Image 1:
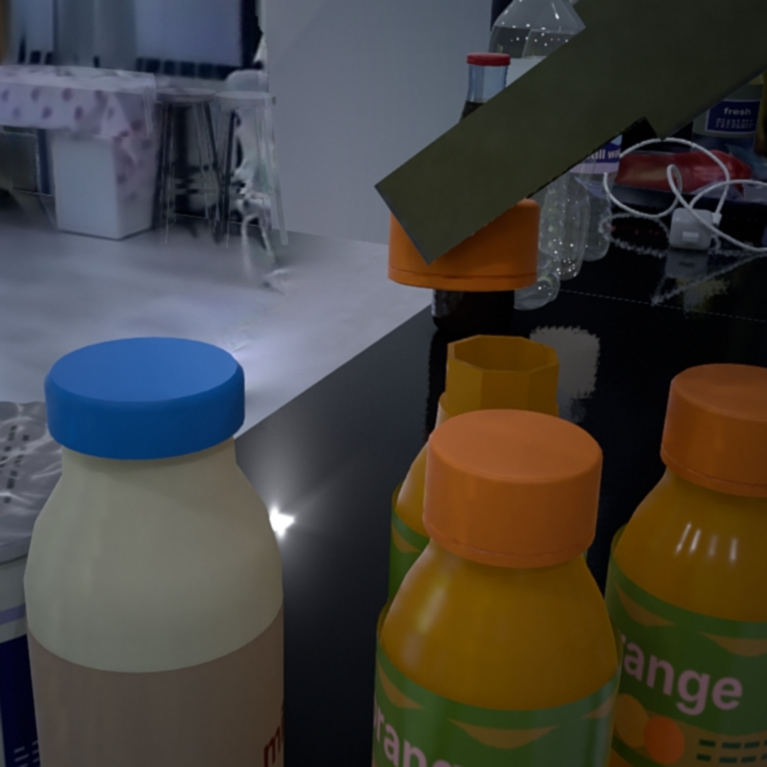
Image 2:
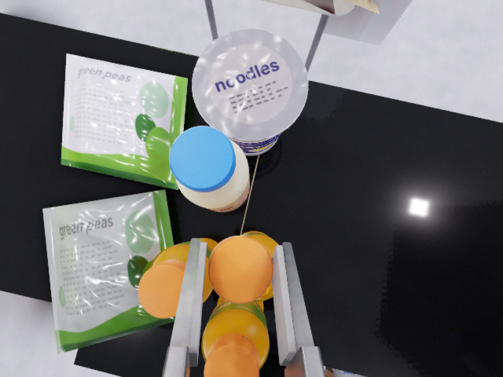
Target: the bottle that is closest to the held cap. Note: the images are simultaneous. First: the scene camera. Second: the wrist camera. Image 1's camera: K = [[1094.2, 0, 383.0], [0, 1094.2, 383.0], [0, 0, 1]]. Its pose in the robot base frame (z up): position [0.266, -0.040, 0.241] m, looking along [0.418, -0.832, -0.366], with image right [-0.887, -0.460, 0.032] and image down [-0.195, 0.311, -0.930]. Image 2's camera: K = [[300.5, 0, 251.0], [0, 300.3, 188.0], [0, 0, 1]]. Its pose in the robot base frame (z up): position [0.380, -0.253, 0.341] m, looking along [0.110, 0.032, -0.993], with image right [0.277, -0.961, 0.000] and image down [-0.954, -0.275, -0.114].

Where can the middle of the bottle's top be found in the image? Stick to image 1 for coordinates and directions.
[502, 353]

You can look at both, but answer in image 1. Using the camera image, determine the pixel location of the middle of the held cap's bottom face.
[461, 281]

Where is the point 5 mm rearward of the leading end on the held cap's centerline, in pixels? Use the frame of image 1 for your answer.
[462, 258]

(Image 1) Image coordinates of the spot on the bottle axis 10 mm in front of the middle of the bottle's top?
[505, 312]

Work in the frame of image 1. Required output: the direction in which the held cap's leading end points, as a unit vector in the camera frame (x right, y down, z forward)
[-0.03, 0.97, 0.23]

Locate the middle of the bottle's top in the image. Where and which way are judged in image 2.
[256, 277]

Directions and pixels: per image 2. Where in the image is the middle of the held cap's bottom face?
[238, 265]

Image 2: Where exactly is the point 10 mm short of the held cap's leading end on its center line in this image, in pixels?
[239, 268]

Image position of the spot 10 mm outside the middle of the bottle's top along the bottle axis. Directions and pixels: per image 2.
[256, 280]

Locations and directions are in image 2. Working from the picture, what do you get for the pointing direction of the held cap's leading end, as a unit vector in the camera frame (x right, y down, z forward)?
[-0.14, 0.15, 0.98]

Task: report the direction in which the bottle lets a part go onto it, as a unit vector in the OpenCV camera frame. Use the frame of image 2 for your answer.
[0.00, 0.11, 0.99]

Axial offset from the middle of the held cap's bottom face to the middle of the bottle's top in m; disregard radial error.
0.019 m

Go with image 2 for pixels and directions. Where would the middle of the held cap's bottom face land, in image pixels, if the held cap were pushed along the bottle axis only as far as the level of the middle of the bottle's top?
[239, 261]

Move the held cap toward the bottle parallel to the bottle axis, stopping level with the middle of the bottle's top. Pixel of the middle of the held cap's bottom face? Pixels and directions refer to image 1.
[456, 364]

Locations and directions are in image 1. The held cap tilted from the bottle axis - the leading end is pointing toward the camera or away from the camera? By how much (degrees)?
8° toward

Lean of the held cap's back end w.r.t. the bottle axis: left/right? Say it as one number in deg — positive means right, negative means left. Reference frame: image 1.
-1

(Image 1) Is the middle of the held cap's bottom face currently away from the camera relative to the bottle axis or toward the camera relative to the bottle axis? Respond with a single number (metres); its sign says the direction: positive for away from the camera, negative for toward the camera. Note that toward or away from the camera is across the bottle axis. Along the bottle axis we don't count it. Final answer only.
-0.009
